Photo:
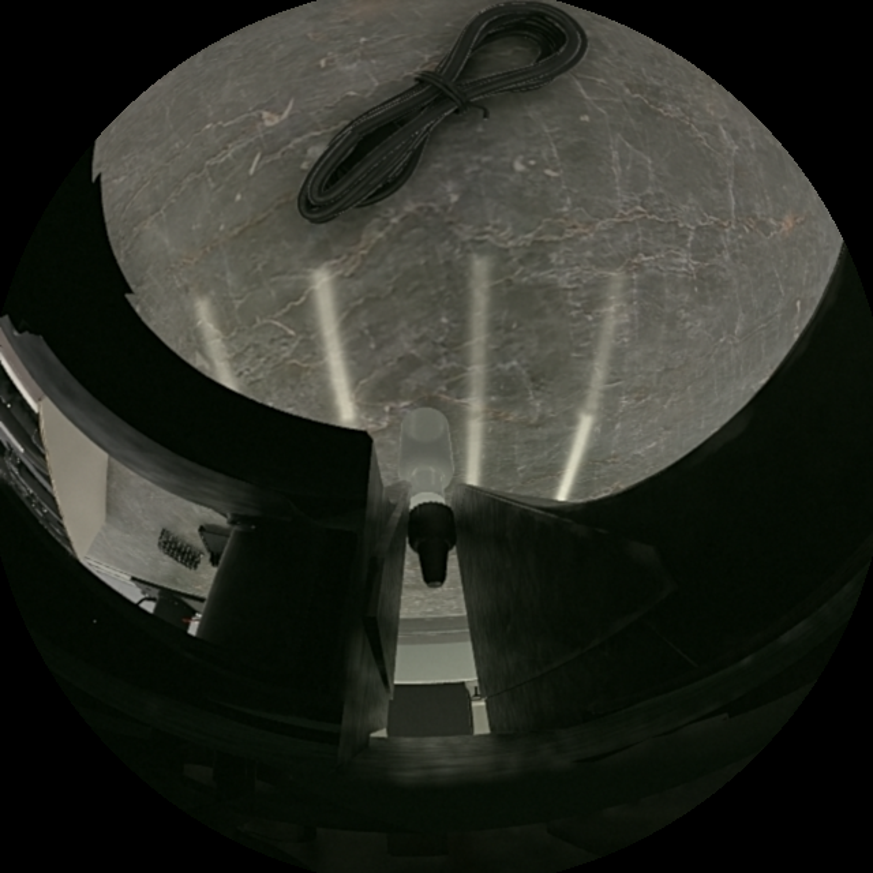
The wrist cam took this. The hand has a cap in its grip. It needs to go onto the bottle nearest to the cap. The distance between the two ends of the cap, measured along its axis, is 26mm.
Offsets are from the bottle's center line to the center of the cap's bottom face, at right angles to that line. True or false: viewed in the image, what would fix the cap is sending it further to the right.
False

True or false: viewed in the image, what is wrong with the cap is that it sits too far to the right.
True

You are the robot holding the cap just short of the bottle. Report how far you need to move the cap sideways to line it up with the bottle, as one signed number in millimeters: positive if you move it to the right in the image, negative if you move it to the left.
-1 mm

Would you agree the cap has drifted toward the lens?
No

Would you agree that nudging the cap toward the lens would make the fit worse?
No
